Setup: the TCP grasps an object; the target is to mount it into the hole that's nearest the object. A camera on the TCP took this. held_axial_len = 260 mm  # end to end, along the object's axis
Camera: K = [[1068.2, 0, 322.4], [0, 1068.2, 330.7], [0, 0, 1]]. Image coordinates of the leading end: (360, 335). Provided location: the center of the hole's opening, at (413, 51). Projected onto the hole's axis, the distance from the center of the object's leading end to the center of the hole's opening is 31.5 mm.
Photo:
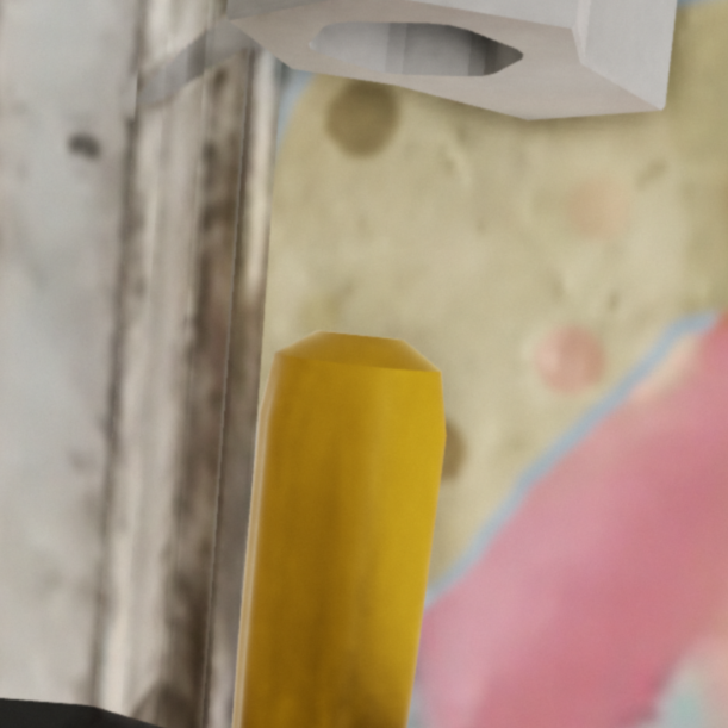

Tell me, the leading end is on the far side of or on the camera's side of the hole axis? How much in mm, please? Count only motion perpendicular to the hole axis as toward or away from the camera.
Far side, 3.7 mm
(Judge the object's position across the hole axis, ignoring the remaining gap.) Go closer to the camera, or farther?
Closer.
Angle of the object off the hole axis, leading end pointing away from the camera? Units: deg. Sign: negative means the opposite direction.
0
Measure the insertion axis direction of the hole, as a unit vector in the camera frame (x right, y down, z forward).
[0.11, -0.99, -0.02]
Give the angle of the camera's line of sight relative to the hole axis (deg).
76 degrees
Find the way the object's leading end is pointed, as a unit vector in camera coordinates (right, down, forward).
[0.11, -0.99, -0.02]
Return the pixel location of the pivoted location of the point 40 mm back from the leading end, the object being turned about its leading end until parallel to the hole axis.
(323, 683)
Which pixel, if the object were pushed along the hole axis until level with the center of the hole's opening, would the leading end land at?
(390, 57)
